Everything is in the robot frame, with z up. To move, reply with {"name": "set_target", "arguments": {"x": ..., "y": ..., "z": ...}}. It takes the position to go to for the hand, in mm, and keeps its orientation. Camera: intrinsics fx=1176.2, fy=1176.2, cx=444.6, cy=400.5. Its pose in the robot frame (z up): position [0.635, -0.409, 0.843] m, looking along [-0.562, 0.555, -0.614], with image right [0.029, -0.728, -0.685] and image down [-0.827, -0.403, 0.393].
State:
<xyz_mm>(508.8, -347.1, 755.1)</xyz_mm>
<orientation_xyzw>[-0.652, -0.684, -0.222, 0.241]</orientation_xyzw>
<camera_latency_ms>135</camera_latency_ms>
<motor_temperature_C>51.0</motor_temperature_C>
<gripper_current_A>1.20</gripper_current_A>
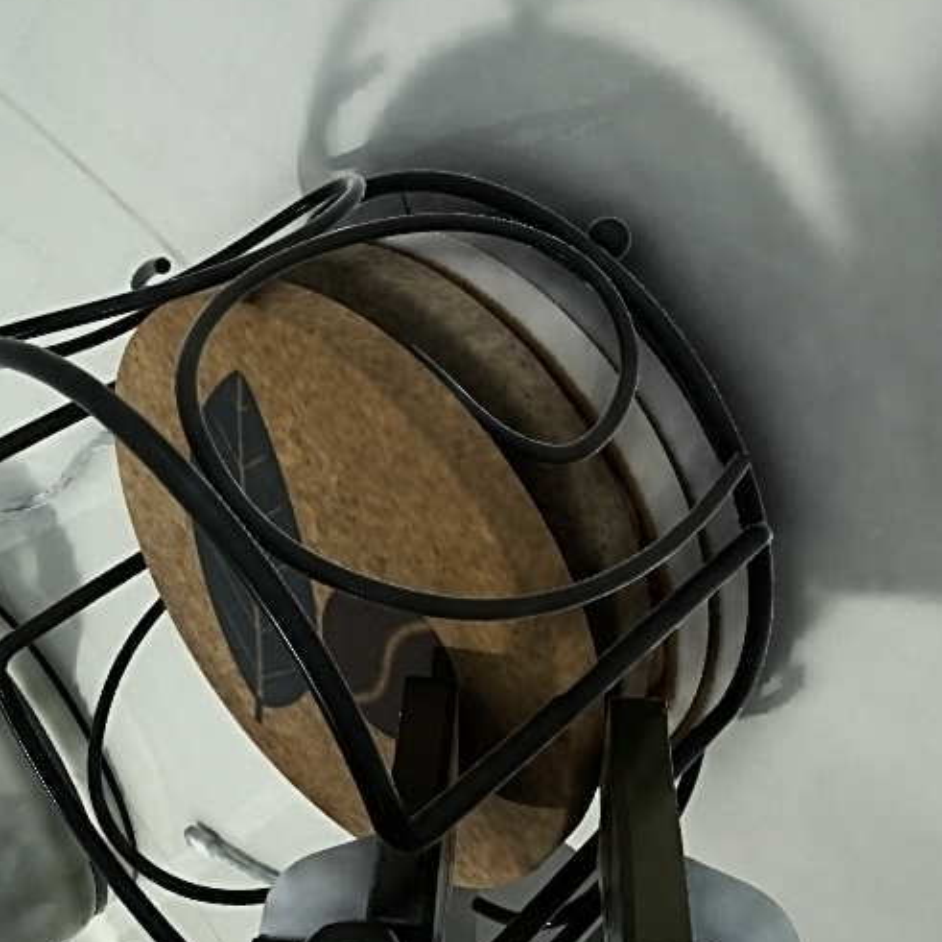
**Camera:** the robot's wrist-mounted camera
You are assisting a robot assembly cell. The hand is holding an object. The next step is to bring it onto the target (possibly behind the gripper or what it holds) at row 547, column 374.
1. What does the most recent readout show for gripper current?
1.20 A
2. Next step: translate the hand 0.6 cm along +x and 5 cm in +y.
{"name": "set_target", "arguments": {"x": 514.8, "y": -297.1, "z": 755.1}}
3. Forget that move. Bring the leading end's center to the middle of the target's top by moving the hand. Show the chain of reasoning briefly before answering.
Now at (508.8, -347.1, 755.1)
Move by (-3.3, 5.2, -10.9)
x: 508.8 - 3.3 = 505.5
y: -347.1 + 5.2 = -341.9
z: 755.1 - 10.9 = 744.2
Answer: {"name": "set_target", "arguments": {"x": 505.5, "y": -341.9, "z": 744.2}}
